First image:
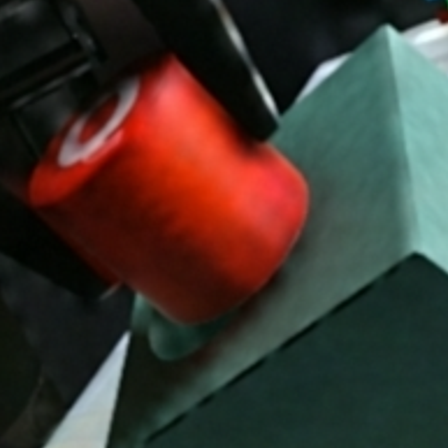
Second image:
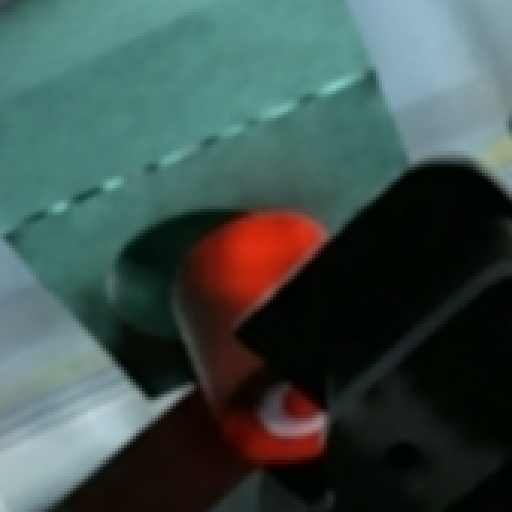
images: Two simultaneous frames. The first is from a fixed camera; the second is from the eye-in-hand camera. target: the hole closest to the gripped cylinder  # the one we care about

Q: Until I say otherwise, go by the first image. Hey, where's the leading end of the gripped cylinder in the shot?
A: [233, 245]
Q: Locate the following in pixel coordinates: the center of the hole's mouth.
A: [212, 267]
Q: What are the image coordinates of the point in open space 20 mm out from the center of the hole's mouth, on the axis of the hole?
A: [113, 199]
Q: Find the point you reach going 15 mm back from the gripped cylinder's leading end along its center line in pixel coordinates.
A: [165, 183]
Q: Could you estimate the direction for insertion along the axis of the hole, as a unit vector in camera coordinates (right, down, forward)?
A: [0.79, 0.57, 0.25]
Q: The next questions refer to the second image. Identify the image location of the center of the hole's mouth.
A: [203, 278]
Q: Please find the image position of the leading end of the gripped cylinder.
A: [253, 279]
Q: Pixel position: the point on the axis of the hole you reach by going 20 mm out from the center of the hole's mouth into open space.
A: [224, 368]
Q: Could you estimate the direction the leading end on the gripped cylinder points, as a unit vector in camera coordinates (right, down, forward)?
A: [-0.34, -0.72, 0.60]
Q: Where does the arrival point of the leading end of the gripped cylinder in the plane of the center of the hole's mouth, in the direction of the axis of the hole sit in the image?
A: [251, 269]
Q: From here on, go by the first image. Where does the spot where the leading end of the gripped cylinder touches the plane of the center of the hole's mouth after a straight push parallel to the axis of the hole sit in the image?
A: [244, 253]
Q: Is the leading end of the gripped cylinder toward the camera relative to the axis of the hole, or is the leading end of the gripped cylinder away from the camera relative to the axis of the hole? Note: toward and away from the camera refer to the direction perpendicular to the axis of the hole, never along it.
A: Toward
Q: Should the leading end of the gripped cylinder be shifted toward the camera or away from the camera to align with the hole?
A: Away
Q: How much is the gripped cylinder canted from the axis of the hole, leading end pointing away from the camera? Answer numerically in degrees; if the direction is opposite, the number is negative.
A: 4.4
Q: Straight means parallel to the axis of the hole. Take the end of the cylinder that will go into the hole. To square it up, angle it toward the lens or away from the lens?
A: Toward the lens
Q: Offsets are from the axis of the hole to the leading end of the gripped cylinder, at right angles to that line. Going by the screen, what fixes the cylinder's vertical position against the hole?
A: Bring it lower
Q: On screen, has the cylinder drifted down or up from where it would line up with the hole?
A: Up
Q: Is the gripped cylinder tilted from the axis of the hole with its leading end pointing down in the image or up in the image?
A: Down
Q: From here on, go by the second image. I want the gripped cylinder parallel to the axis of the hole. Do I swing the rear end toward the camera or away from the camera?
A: Away
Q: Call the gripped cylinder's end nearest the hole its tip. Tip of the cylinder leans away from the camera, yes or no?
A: Yes
